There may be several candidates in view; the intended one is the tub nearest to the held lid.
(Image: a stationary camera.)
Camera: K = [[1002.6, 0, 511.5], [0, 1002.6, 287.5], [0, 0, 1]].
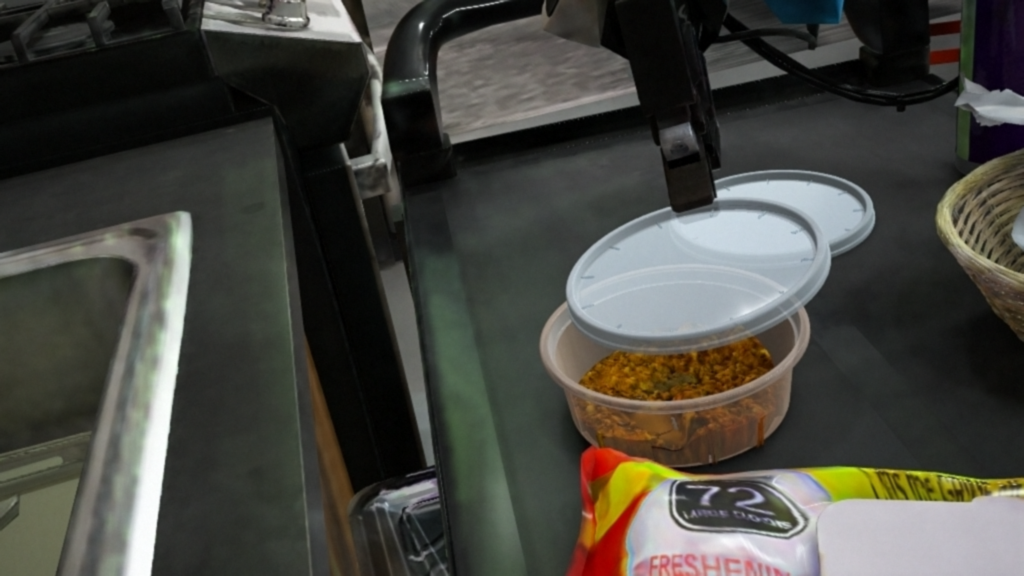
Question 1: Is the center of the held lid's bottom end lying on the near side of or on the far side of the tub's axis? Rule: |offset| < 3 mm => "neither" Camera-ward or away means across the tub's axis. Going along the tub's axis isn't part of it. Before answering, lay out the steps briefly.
Leading end at (694, 275), tub at (670, 325)
Gap along the axis ≈ 10.9 mm
Pushed straight on, it lands at (696, 296)
Its miss has a component of 27.0 px to the far side
Scale that way ≈ 1.12 px/mm
Offset = 27.0 / 1.12 = 24.1 mm
Final answer: far side
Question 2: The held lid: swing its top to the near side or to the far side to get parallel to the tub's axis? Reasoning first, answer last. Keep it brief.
If it were straight, the held lid would be seen about 62° from end-on
It's seen about 59° from end-on
Its top leans 62 - 59 = 3° to the near side, so its leading end points to the far side
Final answer: far side
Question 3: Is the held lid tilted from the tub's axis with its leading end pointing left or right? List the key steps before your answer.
Leading end at (694, 275)
10 mm back along its center line: (689, 256)
If it were straight, that would be at (692, 256)
The difference has a component of 2.8 px left
At about 2.25 px/mm, that's 2.8 / 2.25 = 1.2 mm
Its top leans asin(1.2 / 10) = 7° that way, so its leading end points right
Final answer: right
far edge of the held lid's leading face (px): (686, 215)
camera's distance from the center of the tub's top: 44.8 cm
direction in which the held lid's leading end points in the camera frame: [0.29, 0.83, 0.47]
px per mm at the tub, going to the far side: 1.2
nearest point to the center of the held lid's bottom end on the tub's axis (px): (667, 304)
